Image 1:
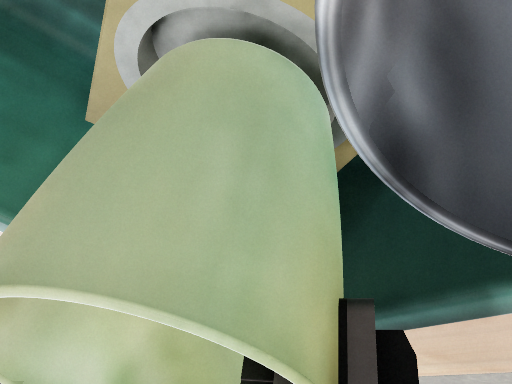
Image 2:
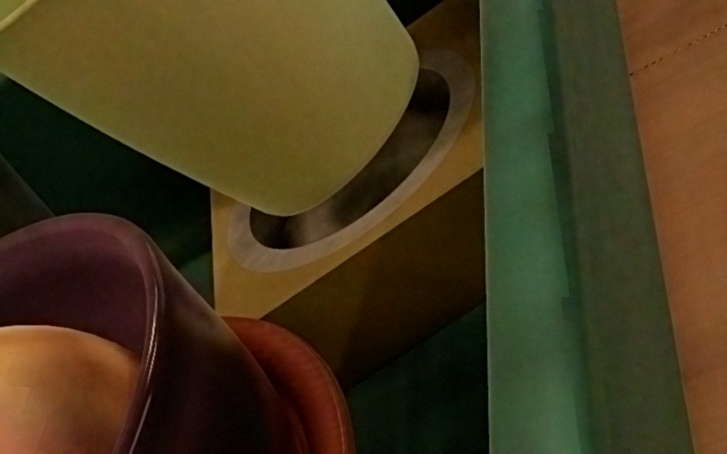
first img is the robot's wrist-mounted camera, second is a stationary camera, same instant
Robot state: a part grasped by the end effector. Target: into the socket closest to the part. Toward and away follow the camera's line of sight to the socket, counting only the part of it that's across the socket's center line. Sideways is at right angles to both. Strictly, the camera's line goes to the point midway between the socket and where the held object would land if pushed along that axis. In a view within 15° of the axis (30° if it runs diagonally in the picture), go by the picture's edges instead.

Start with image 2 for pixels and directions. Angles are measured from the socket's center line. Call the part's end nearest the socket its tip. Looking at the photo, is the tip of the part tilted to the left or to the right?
To the right.
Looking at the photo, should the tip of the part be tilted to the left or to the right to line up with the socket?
To the left.
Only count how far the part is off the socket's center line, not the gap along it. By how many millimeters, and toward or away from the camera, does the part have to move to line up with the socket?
2.4 mm toward the camera.
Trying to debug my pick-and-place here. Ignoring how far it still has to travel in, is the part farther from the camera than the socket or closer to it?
Farther
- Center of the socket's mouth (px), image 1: (235, 89)
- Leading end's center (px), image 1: (237, 112)
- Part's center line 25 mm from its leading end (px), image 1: (215, 178)
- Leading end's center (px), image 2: (340, 128)
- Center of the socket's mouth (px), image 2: (347, 156)
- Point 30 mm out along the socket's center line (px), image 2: (269, 66)
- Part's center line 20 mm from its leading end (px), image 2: (280, 76)
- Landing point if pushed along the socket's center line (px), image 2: (354, 144)
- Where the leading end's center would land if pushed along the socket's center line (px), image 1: (242, 98)
